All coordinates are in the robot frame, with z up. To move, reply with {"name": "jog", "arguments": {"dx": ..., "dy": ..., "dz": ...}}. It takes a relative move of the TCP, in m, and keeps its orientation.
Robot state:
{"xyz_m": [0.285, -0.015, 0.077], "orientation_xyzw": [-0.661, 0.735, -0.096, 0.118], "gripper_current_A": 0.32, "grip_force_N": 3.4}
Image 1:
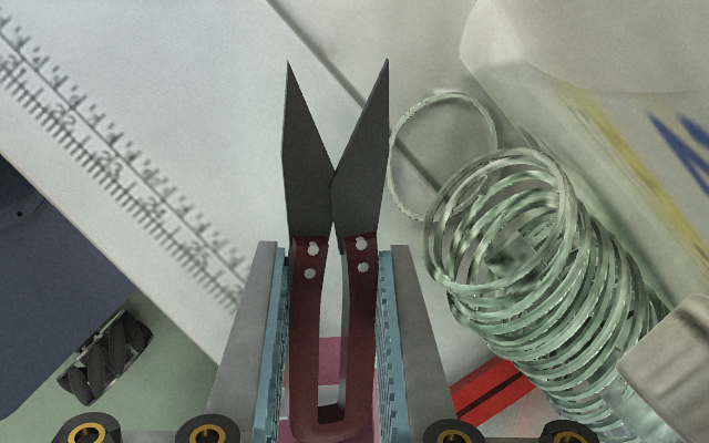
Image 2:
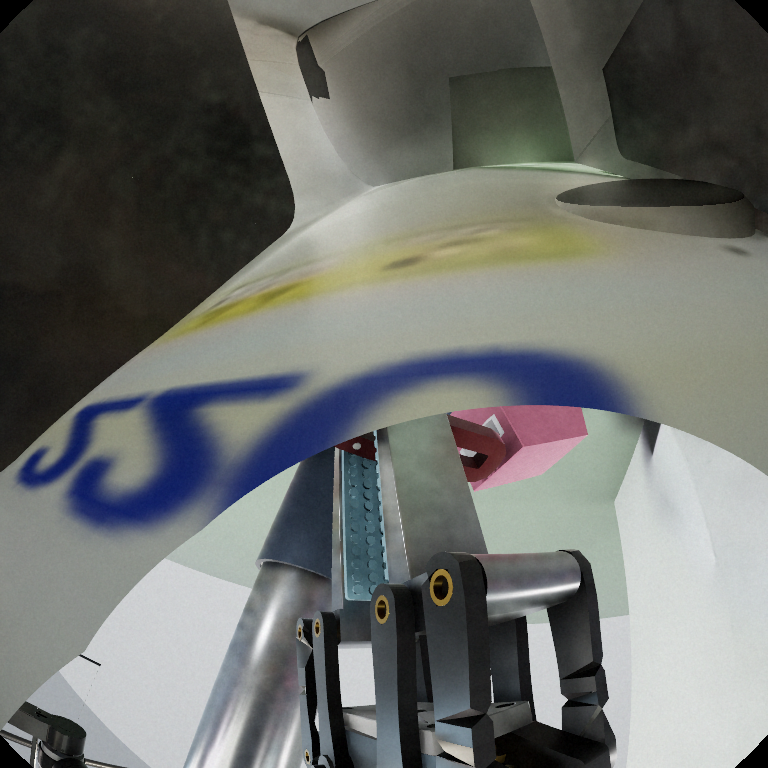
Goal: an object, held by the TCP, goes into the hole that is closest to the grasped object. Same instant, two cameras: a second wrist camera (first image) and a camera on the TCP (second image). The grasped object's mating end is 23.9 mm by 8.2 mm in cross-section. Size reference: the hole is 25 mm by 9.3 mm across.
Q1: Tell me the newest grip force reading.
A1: 3.4 N
